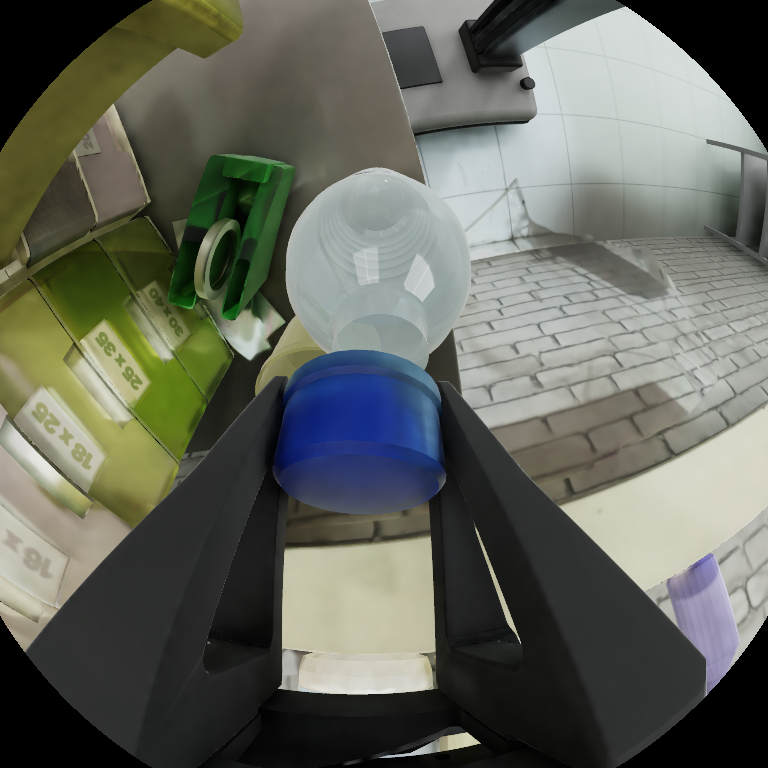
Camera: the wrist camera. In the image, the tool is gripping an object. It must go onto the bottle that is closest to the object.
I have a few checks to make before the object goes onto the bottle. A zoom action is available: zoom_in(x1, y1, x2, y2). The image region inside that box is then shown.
zoom_in(200, 240, 490, 530)
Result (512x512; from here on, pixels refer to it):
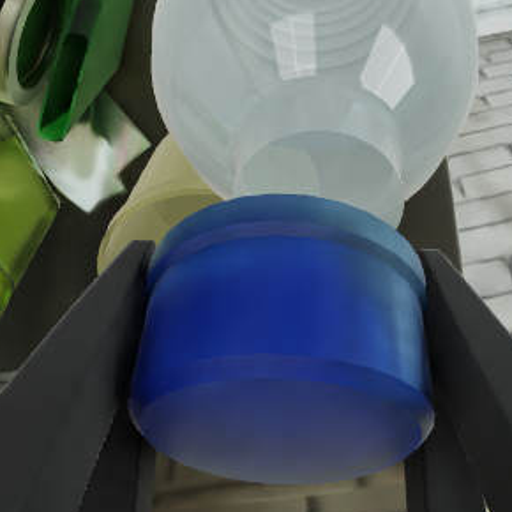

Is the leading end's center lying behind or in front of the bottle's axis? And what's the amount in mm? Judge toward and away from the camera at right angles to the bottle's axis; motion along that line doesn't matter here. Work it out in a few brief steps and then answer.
Leading end at (286, 296), bottle at (318, 207)
Gap along the axis ≈ 17.4 mm
Pushed straight on, it lands at (289, 214)
Its miss has a component of 7.9 px away from the viewer
Scale that way ≈ 5.34 px/mm
Offset = 7.9 / 5.34 = 1.5 mm
Answer: Behind, 1.5 mm

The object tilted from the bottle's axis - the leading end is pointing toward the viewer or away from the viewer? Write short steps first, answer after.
Leading end at (286, 296)
20 mm back along its center line: (280, 443)
If it were straight, that would be at (281, 432)
The difference has a component of 13.0 px away from the viewer
At about 4.65 px/mm, that's 13.0 / 4.65 = 2.8 mm
Its tail end leans asin(2.8 / 20) = 8° that way, so its leading end points toward the viewer
Answer: Toward
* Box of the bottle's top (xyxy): [231, 131, 404, 270]
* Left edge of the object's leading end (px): (151, 292)
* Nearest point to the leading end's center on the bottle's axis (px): (320, 288)
